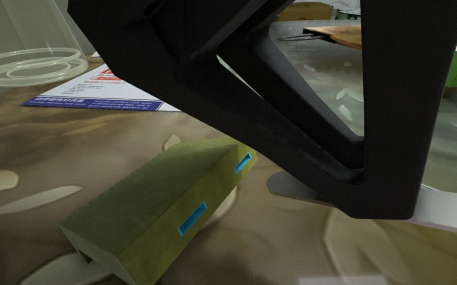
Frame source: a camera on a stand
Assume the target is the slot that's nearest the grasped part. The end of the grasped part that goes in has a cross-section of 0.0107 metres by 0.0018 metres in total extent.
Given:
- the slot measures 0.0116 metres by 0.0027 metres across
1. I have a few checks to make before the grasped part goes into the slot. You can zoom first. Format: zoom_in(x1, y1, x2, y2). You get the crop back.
zoom_in(210, 120, 320, 230)
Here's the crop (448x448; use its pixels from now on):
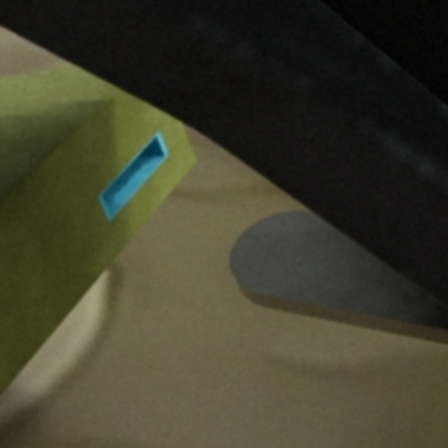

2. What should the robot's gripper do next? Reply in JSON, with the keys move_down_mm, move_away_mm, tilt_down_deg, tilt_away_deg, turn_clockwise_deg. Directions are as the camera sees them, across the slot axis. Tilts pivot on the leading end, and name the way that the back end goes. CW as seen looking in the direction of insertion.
{"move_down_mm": -7.6, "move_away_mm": -0.9, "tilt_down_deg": -7, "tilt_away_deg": -1, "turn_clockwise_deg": 9}

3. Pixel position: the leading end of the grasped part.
(237, 249)

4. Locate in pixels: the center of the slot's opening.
(135, 174)

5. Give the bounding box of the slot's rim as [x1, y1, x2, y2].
[102, 135, 165, 216]

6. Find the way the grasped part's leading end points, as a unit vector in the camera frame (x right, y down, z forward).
[-0.77, -0.03, 0.64]

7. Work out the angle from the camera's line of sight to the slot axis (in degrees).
53

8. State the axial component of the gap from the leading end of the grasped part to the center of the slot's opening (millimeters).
11.3

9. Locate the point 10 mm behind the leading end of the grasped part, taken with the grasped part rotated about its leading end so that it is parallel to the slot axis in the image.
(336, 252)

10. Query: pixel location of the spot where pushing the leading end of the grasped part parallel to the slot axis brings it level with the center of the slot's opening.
(141, 247)
